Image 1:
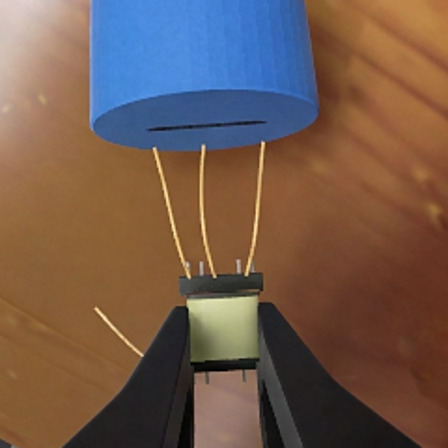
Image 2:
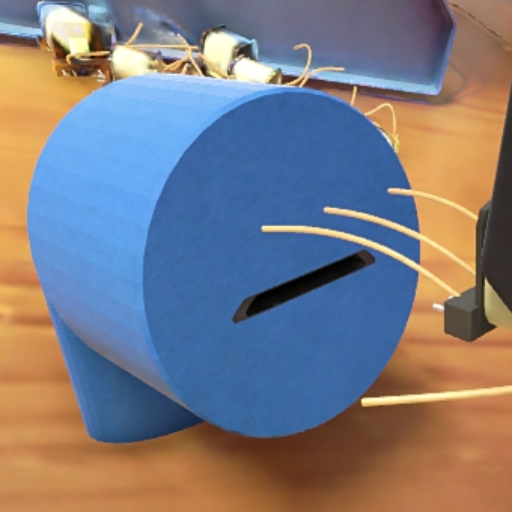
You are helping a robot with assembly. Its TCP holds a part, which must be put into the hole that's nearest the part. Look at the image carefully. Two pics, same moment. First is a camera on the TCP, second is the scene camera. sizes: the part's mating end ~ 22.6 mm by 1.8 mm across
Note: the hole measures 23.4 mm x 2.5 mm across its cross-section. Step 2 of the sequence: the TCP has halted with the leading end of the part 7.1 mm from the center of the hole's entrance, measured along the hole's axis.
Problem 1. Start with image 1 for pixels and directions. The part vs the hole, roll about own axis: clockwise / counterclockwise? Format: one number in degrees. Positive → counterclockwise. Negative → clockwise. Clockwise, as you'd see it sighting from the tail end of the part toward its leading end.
-1
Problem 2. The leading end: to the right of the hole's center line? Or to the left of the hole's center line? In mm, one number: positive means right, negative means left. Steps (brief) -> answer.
Leading end at (208, 144), hole at (205, 125)
Gap along the axis ≈ 7.1 mm
Pushed straight in, it lands at (206, 110)
Its miss has a component of 2.3 px right
Scale that way ≈ 4.65 px/mm
Offset = 2.3 / 4.65 = 0.5 mm
Final answer: 0.5
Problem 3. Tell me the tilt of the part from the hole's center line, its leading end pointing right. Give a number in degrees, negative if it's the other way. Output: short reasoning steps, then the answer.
Leading end at (208, 144)
30 mm back along its center line: (216, 294)
If it were straight, that would be at (218, 294)
The difference has a component of 1.9 px left
At about 5.16 px/mm, that's 1.9 / 5.16 = 0.4 mm
Its tail end leans asin(0.4 / 30) = 1° that way, so its leading end points right
Final answer: 1
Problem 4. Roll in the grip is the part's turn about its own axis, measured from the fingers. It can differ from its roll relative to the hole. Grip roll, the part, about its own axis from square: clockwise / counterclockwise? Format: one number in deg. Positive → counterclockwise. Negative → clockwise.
-1
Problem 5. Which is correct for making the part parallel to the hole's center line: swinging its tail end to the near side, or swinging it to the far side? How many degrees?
1° to the near side
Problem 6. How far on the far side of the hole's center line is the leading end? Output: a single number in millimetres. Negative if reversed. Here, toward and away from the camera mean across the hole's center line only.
-12.2
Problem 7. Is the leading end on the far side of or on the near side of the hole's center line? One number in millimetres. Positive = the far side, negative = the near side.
-12.2
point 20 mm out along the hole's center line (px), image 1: (211, 214)
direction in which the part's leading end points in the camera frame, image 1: [-0.05, -0.97, 0.24]
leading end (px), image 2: (331, 207)
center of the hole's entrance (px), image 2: (309, 282)
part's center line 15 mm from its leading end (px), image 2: (412, 230)
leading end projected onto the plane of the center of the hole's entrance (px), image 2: (297, 198)
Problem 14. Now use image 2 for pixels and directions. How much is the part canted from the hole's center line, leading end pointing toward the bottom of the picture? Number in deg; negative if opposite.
-1
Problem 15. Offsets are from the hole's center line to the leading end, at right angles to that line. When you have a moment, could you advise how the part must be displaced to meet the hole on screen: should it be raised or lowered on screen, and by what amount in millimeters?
Lowered, 10.9 mm
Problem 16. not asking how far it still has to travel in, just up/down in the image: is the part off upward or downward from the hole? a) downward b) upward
b
